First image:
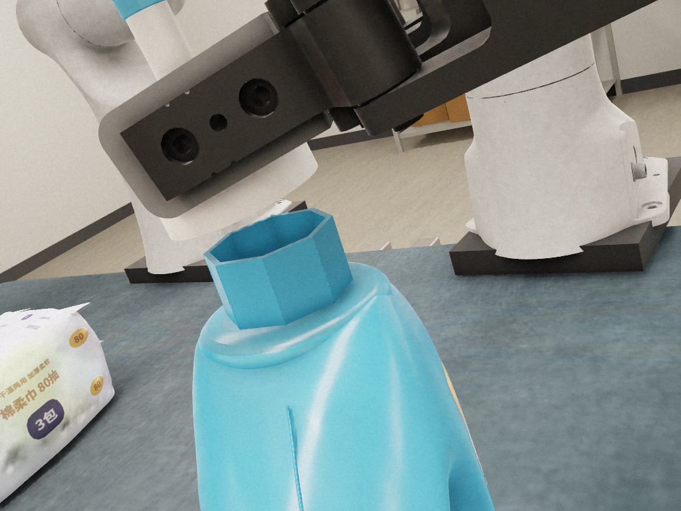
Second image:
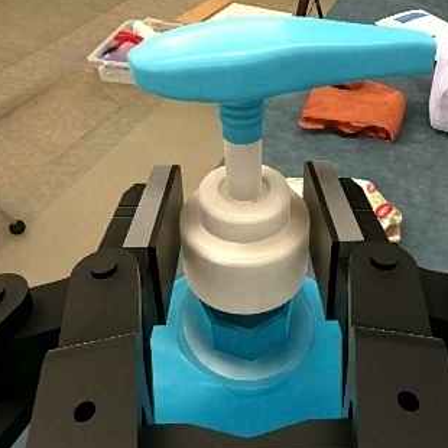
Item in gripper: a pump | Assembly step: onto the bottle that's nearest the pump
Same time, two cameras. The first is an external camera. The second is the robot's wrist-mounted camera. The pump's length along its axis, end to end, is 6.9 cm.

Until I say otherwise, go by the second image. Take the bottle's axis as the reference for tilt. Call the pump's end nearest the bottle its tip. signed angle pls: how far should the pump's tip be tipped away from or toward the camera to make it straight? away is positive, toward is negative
+7°
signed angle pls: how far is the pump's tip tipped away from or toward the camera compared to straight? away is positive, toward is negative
-7°
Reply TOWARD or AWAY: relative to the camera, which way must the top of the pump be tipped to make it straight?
TOWARD
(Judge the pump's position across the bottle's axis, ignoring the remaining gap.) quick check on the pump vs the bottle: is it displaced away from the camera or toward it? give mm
away from the camera, 2 mm
